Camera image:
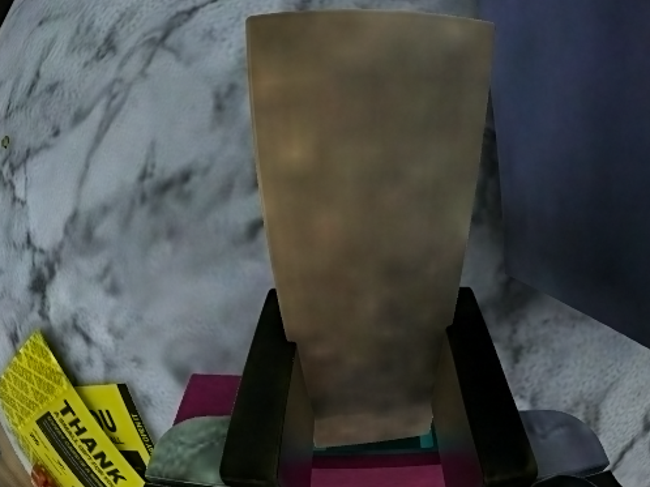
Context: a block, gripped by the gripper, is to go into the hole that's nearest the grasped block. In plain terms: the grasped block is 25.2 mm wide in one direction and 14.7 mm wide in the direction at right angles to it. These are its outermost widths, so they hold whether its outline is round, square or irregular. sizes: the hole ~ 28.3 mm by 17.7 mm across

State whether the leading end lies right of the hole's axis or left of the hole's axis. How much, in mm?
Left, 0.5 mm
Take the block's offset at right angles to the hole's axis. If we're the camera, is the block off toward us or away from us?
toward us
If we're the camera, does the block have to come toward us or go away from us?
away from us
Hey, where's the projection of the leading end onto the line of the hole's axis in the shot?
(370, 409)
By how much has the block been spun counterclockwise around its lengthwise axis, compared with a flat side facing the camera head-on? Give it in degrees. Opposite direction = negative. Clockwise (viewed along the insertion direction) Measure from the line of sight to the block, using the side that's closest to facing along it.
6
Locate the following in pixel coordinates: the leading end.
(368, 415)
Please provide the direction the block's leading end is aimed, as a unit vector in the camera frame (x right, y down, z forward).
[-0.04, 0.78, 0.63]
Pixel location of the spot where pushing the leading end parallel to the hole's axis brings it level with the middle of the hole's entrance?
(369, 424)
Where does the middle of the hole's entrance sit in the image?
(370, 418)
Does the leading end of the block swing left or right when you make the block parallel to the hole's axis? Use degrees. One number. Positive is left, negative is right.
-1
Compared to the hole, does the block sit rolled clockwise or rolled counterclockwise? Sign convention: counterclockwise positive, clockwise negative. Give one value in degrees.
7
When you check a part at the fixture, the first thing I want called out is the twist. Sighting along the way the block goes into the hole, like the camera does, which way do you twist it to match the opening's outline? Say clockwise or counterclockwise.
clockwise
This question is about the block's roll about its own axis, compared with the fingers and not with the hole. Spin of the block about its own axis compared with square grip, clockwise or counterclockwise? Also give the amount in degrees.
Counterclockwise, 6°
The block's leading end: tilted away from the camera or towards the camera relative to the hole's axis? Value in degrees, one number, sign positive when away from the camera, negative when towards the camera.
1
